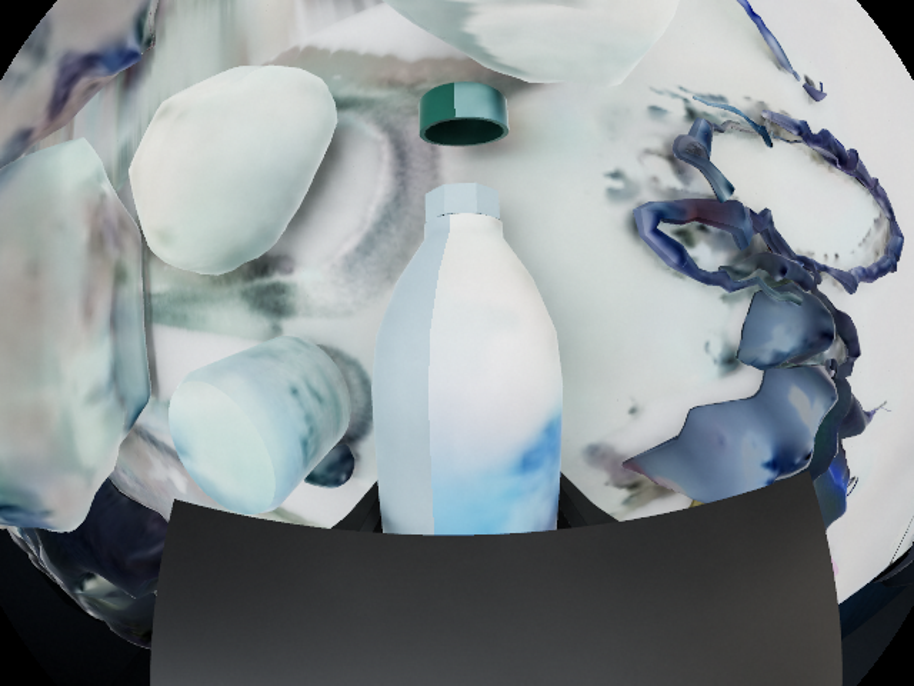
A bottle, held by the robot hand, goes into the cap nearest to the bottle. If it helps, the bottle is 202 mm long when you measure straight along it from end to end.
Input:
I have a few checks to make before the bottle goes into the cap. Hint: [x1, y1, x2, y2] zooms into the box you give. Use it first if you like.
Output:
[230, 0, 650, 420]
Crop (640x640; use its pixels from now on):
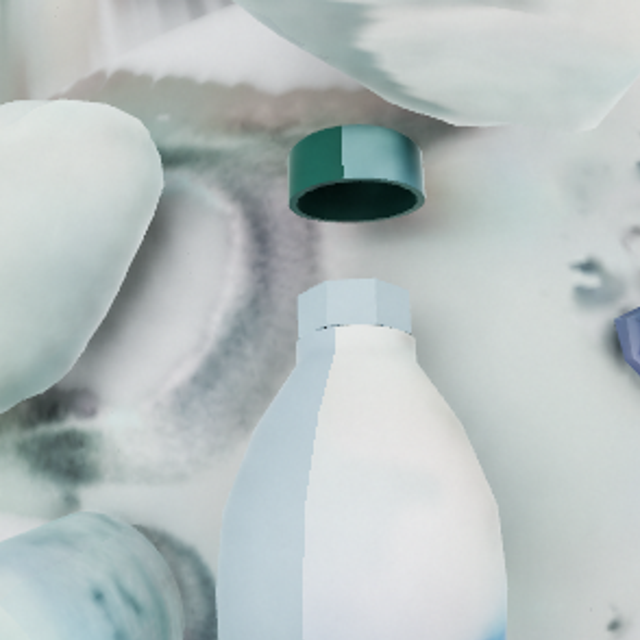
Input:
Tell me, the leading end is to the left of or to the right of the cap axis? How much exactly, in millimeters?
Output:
left, 1.8 mm
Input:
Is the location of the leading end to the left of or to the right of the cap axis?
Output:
left
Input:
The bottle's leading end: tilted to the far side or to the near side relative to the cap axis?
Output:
far side
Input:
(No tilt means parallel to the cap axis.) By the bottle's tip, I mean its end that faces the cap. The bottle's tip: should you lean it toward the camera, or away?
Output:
toward
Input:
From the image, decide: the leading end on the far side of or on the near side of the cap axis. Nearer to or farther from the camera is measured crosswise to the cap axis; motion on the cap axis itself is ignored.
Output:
far side
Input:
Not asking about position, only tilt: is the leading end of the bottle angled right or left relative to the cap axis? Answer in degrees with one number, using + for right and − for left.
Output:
+1
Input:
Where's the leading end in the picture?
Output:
(354, 300)
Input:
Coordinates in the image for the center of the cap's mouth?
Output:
(357, 203)
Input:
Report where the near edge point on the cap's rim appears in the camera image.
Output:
(356, 180)
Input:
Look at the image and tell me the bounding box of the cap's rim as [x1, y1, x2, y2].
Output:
[296, 181, 417, 221]
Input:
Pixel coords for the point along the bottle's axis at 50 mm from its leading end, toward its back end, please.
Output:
(359, 499)
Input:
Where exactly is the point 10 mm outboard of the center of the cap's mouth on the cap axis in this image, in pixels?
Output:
(358, 239)
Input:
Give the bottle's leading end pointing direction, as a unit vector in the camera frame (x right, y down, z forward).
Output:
[-0.02, -1.00, -0.02]
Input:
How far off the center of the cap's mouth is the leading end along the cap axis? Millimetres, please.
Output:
25.3 mm
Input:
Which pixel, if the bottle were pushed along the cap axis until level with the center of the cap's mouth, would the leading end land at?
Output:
(350, 207)
